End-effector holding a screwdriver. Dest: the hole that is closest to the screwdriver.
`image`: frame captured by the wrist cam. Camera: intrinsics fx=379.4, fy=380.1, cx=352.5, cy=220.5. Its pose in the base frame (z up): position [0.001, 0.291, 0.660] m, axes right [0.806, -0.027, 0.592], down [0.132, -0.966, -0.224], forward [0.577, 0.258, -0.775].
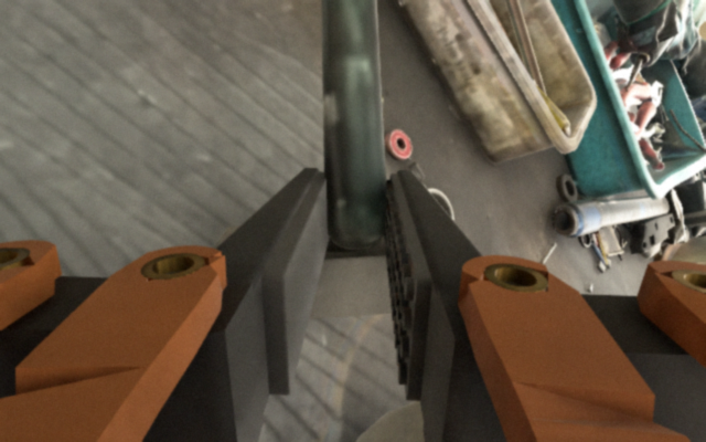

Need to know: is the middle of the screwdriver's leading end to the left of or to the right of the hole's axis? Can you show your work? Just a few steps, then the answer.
Leading end at [357, 247], hole at [344, 240]
Gap along the axis ≈ 1.3 mm
Pushed straight in, it lands at [358, 251]
Its miss has a component of 13.1 px right
Scale that way ≈ 3.3 px/mm
Offset = 13.1 / 3.3 = 4.0 mm
So: Right
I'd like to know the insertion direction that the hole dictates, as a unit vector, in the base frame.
[0.36, -0.83, -0.44]
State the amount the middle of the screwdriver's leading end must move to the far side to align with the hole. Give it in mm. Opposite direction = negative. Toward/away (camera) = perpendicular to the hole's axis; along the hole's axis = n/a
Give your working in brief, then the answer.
Leading end at [357, 247], hole at [344, 240]
Gap along the axis ≈ 1.3 mm
Pushed straight in, it lands at [358, 251]
Its miss has a component of 11.0 px to the near side
Scale that way ≈ 1.3 px/mm
Offset = 11.0 / 1.3 = 8.5 mm
So: 8.5
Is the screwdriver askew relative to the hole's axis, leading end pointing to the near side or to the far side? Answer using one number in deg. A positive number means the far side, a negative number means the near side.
3
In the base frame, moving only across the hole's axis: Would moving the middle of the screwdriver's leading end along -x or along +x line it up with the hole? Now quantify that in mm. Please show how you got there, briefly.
Move right ≈ -4.0 mm, along [0.80, 0.03, 0.60]
Move to the far side ≈ 8.5 mm, along [0.48, 0.56, -0.67]
x: -4.0 × 0.8 + 8.5 × 0.48 = 0.9 mm
So: +x, 0.9 mm
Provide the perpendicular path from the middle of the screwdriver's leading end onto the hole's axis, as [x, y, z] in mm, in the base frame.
[0.9, 4.7, -8.1]
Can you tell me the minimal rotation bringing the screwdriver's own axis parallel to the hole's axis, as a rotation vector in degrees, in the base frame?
[-2, 0, -2]
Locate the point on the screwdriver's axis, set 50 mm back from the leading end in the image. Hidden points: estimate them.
[346, 60]
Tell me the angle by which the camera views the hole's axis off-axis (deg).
68°
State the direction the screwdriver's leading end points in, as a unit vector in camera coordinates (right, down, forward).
[0.06, 0.92, 0.38]
